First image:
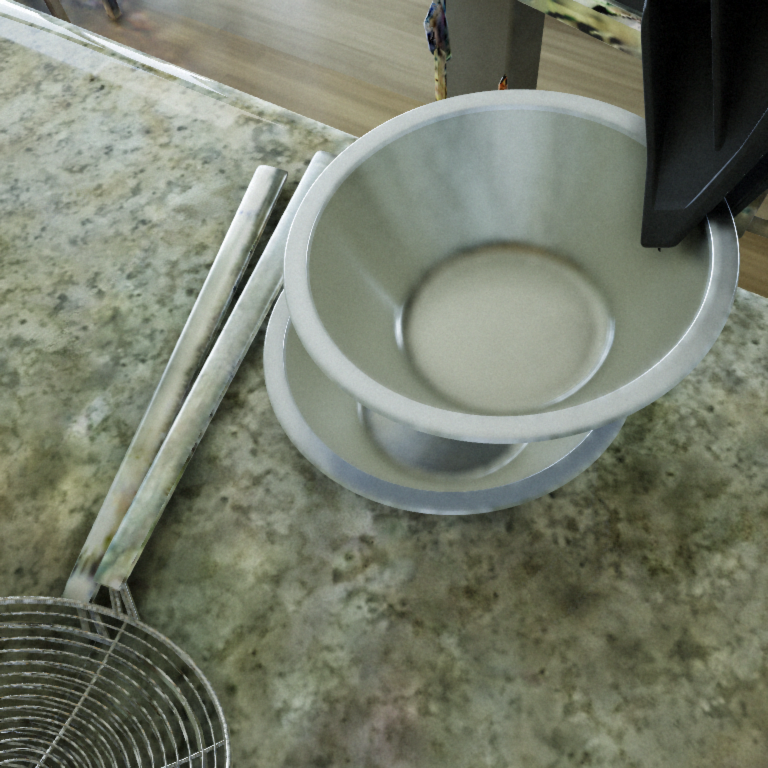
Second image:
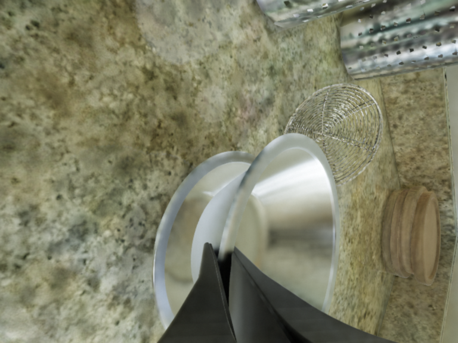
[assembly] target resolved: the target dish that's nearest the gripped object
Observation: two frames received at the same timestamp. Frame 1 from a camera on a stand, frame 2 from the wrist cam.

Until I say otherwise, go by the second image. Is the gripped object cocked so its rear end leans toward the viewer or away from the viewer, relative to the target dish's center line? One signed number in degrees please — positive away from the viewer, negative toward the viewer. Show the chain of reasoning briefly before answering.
If it were straight, the gripped object would be seen about 50° from end-on
It's seen about 54° from end-on
Its rear end leans 54 - 50 = 4° away from the viewer, so its leading end points toward the viewer
=> 4
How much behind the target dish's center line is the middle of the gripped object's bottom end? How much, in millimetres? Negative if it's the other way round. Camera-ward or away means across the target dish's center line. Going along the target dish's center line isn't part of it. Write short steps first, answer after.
The second image: leading end at [230, 244], target dish at [237, 249]
The first image: leading end at [503, 327], target dish at [448, 338]
Let g be the gap along the axis, d the offset away from the second image's camera, and s the offset downward in the second image
s ≈ -1.8 mm
In the second image it looks -5.7 mm out along the axis: 0.78 g + 0.63 d = -5.7
In the first image it looks 19.8 mm across the axis (right is positive): -1.0 d - 0.04 s = 19.8
Solving: g = 8.6 mm, d = -19.7 mm
=> -19.7
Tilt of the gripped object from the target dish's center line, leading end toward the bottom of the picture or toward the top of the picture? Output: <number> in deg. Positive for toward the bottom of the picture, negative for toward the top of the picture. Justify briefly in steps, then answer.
Leading end at [230, 244]
30 mm back along its center line: [269, 253]
If it were straight, that would be at [267, 254]
The difference has a component of 1.4 px toward the top of the picture
At about 1.73 px/mm, that's 1.4 / 1.73 = 0.8 mm
Its rear end leans asin(0.8 / 30) = 2° that way, so its leading end points toward the bottom of the picture
=> 2
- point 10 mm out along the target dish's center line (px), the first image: [448, 322]
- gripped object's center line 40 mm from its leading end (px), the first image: [501, 257]
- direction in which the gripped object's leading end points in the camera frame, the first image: [0.13, 0.51, 0.85]
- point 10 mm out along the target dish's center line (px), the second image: [248, 252]
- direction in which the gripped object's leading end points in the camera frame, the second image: [-0.79, -0.03, 0.61]
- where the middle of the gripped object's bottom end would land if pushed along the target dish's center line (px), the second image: [220, 242]
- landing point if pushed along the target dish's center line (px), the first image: [501, 341]
